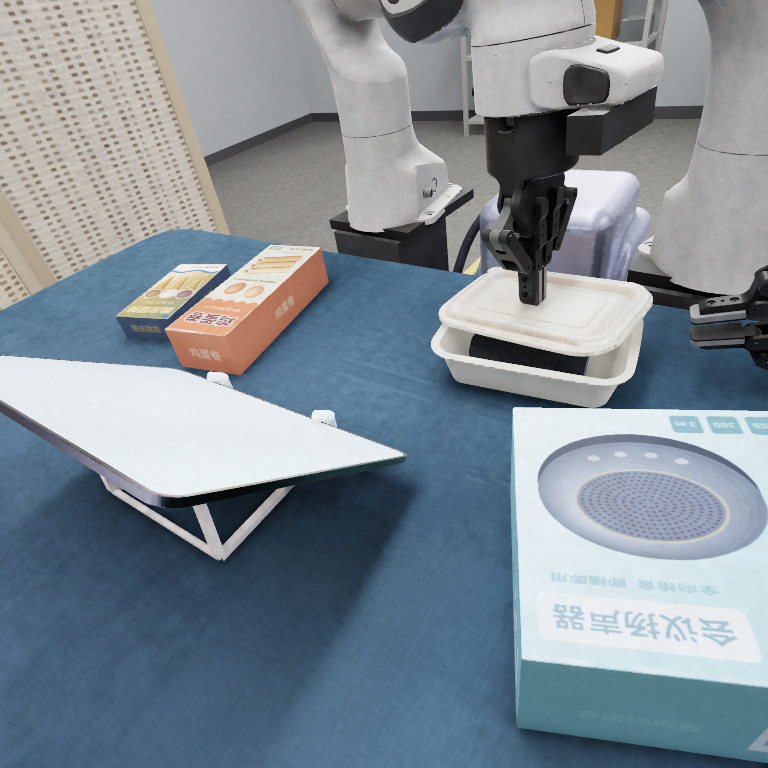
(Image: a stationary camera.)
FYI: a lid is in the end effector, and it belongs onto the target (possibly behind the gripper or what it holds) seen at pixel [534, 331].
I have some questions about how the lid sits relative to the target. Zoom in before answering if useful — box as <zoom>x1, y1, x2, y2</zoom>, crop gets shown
<zoom>348, 130, 768, 550</zoom>
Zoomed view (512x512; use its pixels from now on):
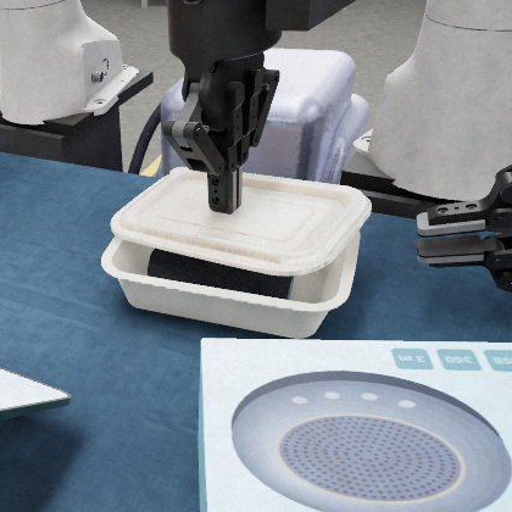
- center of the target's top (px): (227, 245)

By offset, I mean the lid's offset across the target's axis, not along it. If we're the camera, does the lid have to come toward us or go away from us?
toward us

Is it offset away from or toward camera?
Away
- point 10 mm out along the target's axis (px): (228, 235)
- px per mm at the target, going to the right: 1.3

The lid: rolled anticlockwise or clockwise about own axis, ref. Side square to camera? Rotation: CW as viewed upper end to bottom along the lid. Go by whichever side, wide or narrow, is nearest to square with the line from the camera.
clockwise

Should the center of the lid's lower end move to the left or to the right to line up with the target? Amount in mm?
left, 2.4 mm

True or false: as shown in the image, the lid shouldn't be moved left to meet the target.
False

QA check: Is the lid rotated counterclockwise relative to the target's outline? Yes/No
No

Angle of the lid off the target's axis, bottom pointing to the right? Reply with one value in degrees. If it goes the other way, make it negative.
5.0

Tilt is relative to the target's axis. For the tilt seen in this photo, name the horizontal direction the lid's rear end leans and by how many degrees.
Left, 5.0°
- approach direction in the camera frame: [0.14, 0.77, 0.62]
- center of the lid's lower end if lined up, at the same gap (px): (228, 235)
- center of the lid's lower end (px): (232, 216)
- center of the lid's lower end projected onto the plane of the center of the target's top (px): (231, 226)

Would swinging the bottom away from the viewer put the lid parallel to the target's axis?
yes

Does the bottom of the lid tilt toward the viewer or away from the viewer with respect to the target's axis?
toward
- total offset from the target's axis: 28.7 mm
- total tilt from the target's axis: 5.5 degrees
